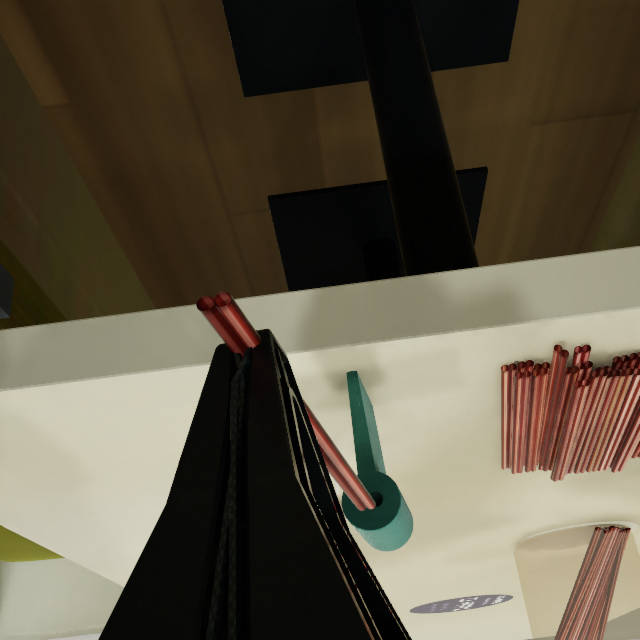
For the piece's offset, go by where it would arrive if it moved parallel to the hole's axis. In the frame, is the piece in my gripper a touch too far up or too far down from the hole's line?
down
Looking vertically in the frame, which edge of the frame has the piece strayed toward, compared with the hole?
The bottom edge
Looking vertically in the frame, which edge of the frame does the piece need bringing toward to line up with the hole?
The top edge
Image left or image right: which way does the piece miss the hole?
Image right
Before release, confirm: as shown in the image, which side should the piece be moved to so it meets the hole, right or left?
Left
